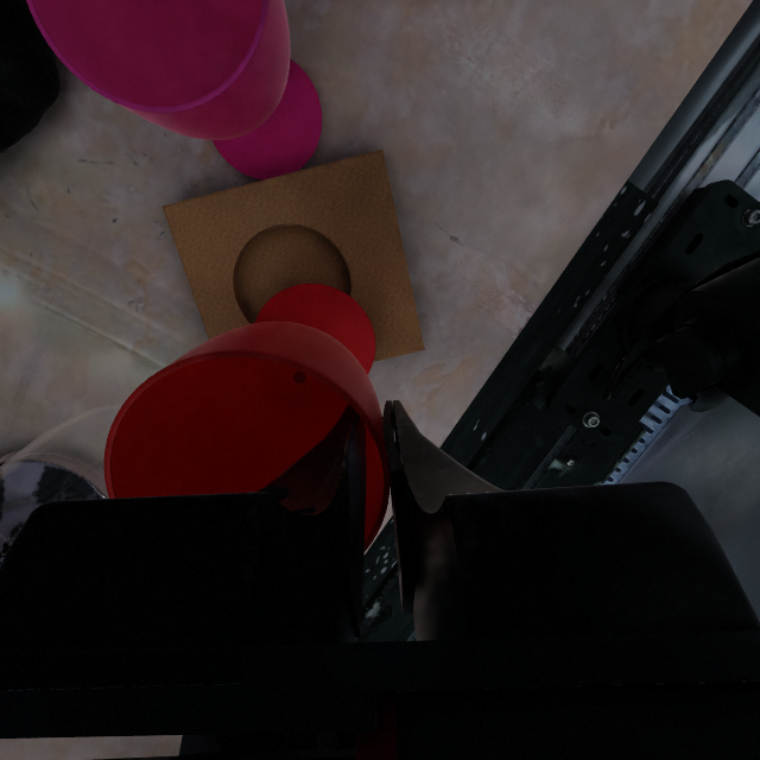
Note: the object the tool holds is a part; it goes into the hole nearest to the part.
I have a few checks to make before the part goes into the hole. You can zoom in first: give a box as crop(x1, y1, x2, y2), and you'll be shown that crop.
crop(120, 180, 540, 600)
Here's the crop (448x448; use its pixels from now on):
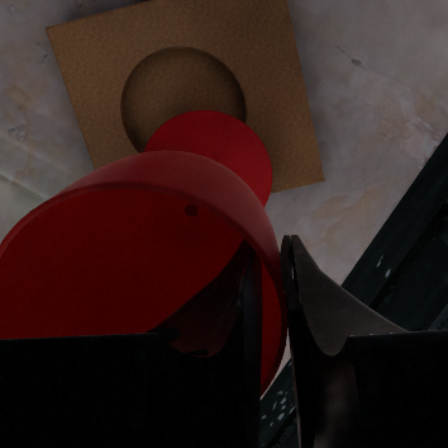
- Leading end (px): (206, 176)
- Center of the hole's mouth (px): (183, 112)
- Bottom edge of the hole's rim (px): (187, 174)
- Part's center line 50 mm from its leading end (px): (195, 201)
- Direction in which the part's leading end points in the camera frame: [-0.03, -0.32, 0.95]

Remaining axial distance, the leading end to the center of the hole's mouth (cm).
Hard to tell when looking along the axis: about 2.70 to 6.00 cm. A side view would help.
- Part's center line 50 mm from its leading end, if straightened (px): (193, 197)
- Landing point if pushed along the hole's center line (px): (213, 166)

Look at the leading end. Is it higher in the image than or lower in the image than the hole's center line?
Lower

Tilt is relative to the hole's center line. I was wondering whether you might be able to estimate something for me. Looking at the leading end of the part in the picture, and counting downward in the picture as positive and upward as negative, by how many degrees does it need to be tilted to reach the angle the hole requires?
+2.5°

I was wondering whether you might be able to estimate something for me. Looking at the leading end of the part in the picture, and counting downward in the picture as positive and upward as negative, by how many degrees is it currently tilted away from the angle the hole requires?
-2.5°

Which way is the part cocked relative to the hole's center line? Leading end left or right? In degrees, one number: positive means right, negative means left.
-0.8
